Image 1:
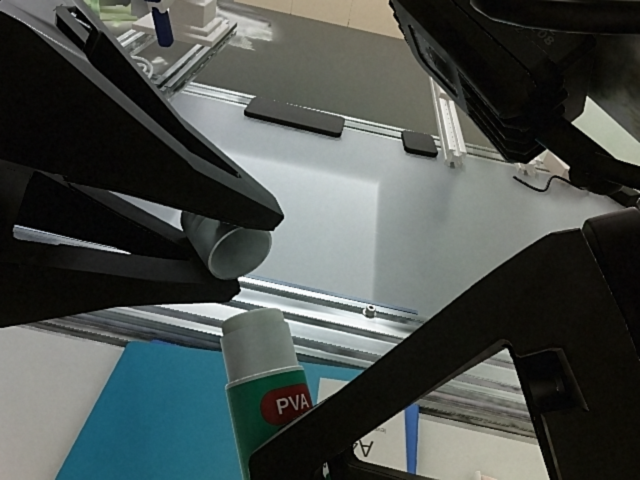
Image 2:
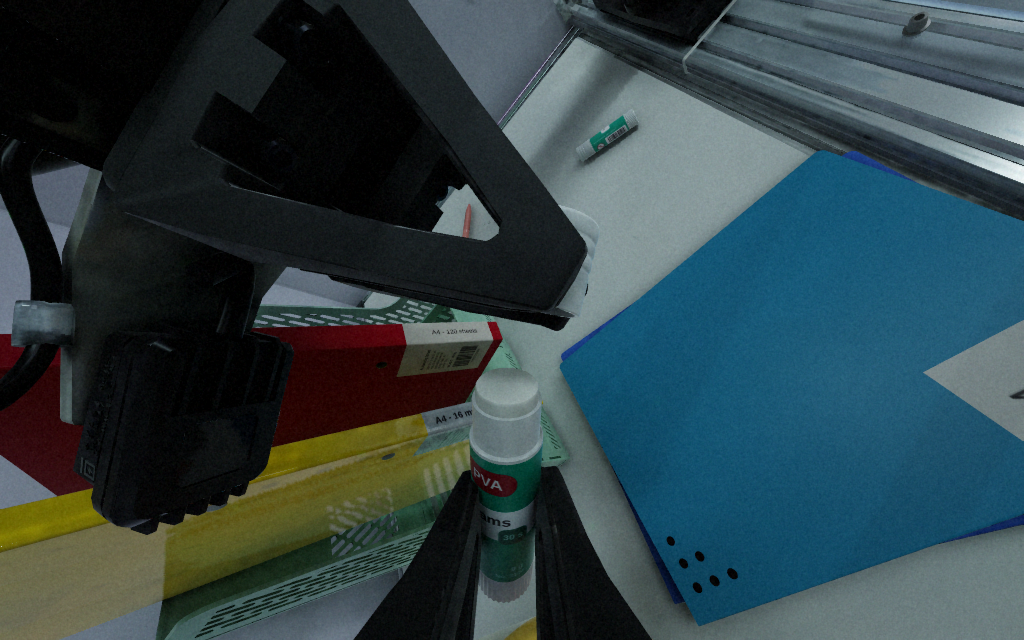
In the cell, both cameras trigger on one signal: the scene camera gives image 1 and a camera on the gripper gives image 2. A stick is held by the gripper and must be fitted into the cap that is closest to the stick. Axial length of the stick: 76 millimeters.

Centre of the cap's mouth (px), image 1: (241, 252)
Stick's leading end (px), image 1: (251, 316)
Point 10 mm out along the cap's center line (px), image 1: (257, 276)
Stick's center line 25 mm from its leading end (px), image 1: (273, 417)
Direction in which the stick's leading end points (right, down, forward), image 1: [-0.25, -0.92, 0.31]
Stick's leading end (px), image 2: (507, 383)
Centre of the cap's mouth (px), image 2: (535, 307)
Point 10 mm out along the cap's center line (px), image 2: (525, 350)
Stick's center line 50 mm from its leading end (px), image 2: (505, 519)
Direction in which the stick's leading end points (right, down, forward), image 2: [0.02, -0.92, -0.40]
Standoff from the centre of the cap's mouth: 19.0 mm
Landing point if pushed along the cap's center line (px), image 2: (525, 307)
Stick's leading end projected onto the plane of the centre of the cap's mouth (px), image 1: (219, 268)
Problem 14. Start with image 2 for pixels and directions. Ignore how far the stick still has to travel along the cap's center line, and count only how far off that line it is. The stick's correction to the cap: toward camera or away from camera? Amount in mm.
Toward camera, 6.9 mm.
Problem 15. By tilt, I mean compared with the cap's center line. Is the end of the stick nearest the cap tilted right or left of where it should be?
left
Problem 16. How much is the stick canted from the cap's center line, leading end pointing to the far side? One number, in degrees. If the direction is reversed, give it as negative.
-27.5
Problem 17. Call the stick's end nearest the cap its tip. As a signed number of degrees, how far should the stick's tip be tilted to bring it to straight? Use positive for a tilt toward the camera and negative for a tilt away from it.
-27.5°
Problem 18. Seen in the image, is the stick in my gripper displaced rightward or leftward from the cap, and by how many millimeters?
Leftward, 2.2 mm
